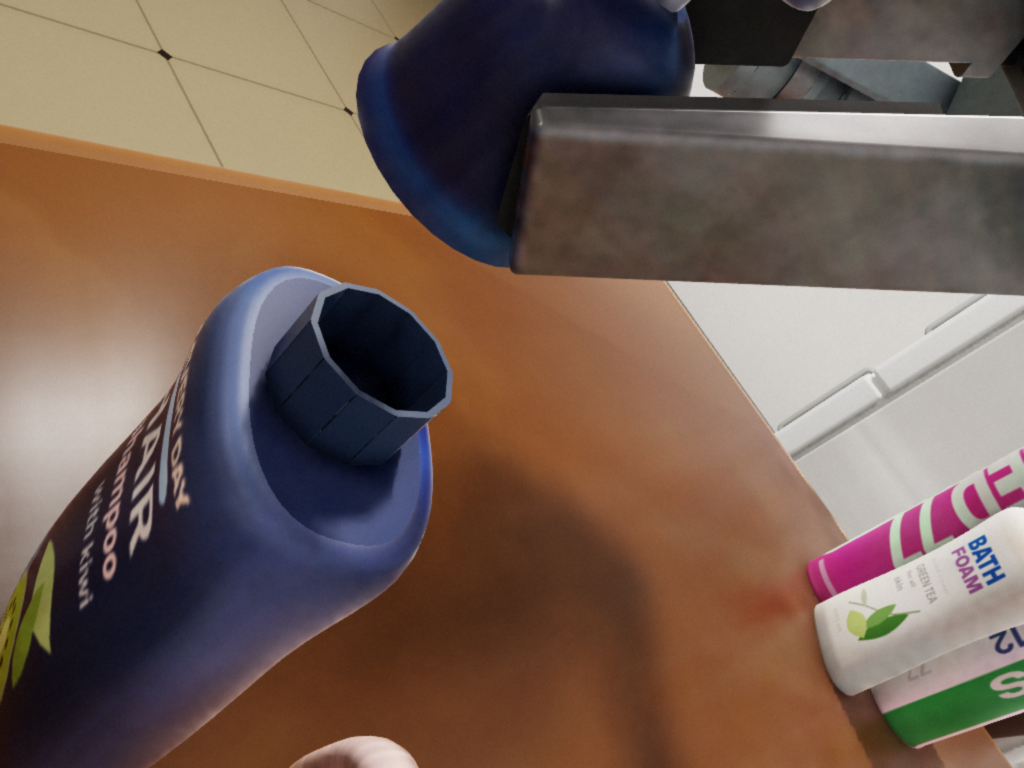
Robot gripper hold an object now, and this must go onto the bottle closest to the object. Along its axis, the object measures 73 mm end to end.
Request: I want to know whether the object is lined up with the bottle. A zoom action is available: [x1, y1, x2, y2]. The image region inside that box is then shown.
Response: [0, 0, 600, 600]
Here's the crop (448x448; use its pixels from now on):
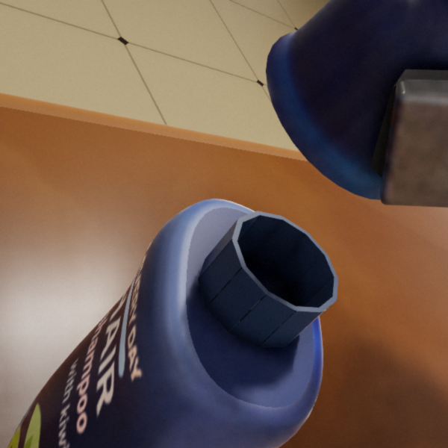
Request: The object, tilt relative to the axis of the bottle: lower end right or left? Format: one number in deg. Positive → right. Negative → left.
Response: -7
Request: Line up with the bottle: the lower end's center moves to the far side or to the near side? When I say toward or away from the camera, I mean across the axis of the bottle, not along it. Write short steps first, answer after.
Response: Lower end at x=349, y=114, bottle at x=288, y=259
Gap along the axis ≈ 38.3 mm
Pushed straight on, it lands at x=256, y=224
Its miss has a component of 5.6 px to the far side
Scale that way ≈ 2.27 px/mm
Offset = 5.6 / 2.27 = 2.5 mm
So: Near side
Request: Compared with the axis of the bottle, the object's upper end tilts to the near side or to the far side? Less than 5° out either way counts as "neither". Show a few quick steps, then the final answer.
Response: If it were straight, the object would be seen about 69° from end-on
It's seen about 56° from end-on
Its upper end leans 69 - 56 = 13° to the near side, so its lower end points to the far side
So: Near side
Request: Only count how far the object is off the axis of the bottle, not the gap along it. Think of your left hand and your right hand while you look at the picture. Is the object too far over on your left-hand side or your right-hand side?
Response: It's too far over on the left-hand side.
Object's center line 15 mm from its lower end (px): x=395, y=72
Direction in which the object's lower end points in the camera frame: [-0.66, 0.36, 0.66]
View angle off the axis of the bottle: 55°
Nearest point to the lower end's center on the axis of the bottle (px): x=386, y=156
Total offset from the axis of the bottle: 12.3 mm
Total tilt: 15°
